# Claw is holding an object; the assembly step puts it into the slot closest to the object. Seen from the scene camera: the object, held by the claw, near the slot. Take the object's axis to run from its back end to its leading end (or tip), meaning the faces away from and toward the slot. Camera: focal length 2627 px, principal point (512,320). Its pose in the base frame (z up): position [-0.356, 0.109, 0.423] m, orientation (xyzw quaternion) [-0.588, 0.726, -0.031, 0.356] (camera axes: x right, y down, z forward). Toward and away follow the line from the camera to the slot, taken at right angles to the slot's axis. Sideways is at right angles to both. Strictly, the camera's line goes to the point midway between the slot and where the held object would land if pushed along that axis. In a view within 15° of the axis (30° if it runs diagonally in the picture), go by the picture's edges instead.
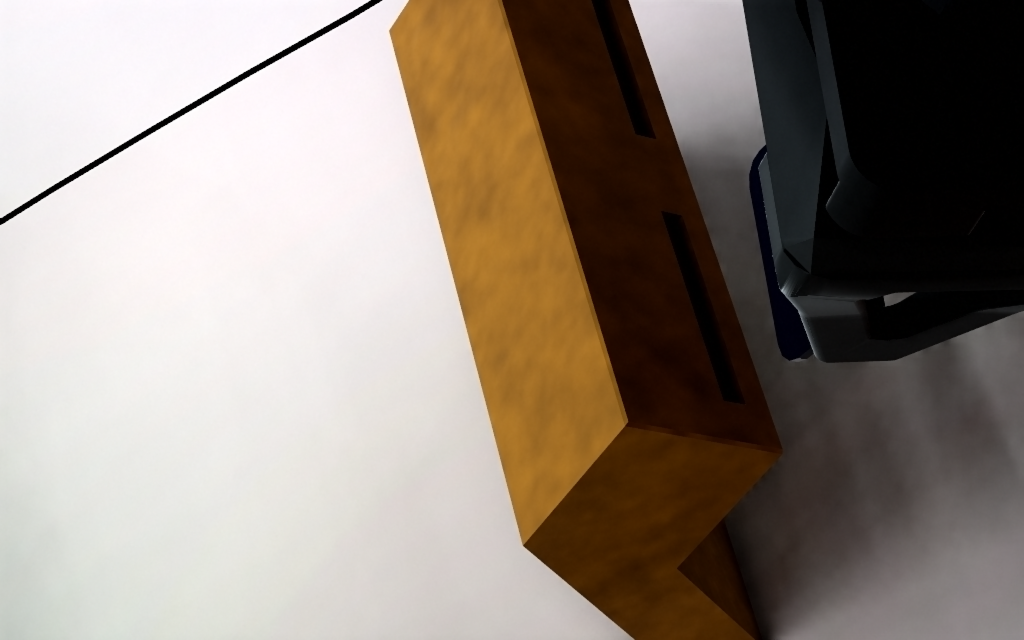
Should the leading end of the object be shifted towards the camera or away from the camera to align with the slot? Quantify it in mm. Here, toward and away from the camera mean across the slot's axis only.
towards, 6.5 mm

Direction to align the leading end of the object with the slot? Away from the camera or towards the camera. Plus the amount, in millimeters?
towards, 6.5 mm

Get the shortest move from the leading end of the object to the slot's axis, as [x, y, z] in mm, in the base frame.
[-2.4, 3.5, 6.5]

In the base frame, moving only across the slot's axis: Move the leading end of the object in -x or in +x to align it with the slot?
-x

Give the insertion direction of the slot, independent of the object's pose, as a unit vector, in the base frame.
[-0.15, 0.84, -0.51]

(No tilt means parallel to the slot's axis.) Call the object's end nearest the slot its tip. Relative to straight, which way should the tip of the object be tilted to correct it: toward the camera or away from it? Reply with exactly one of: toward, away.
toward

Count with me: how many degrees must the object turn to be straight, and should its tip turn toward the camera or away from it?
13 degrees, toward the camera.

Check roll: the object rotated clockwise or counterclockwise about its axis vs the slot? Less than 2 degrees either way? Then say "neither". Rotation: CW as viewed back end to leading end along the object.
neither

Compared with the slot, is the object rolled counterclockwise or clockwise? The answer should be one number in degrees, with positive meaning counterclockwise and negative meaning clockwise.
1

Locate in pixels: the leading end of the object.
(767,265)

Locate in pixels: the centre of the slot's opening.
(702,305)

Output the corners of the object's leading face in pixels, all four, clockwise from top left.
(746,172), (755,173), (789,362), (781,361)

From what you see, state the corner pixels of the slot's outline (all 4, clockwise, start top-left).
(661,210), (682,215), (745,404), (723,400)

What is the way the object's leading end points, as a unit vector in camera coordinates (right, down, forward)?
[-0.44, 0.44, 0.78]

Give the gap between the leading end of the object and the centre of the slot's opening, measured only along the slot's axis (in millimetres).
10.9 mm

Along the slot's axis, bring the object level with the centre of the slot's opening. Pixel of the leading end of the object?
(734,305)
